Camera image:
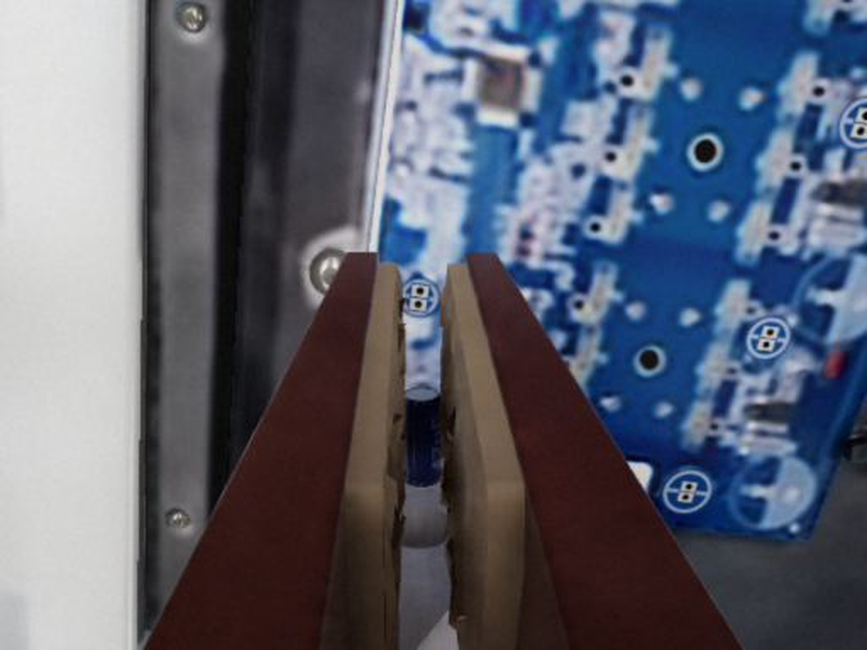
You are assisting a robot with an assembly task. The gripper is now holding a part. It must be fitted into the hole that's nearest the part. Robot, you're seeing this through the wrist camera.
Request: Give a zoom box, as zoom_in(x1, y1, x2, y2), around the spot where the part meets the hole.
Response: zoom_in(270, 360, 550, 640)
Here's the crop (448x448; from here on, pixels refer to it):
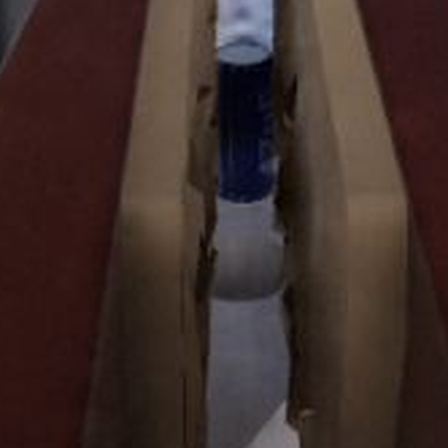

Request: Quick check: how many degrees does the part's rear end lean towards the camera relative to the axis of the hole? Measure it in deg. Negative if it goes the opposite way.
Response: -2

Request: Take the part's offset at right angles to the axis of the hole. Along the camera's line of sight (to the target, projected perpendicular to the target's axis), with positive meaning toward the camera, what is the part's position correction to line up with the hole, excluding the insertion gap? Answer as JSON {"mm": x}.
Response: {"mm": -4.3}

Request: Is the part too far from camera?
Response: No

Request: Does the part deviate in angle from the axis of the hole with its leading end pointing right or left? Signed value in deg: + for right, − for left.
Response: 1

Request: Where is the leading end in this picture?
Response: x=243, y=191

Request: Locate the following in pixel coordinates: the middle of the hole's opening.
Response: x=240, y=266

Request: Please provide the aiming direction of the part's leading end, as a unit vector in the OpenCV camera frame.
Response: [0.00, 0.96, 0.28]

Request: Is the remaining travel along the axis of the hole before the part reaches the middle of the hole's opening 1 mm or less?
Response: no

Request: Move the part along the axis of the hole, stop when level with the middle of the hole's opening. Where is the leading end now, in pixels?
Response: x=241, y=300

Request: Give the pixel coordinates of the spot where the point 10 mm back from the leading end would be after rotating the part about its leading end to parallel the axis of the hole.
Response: x=244, y=67
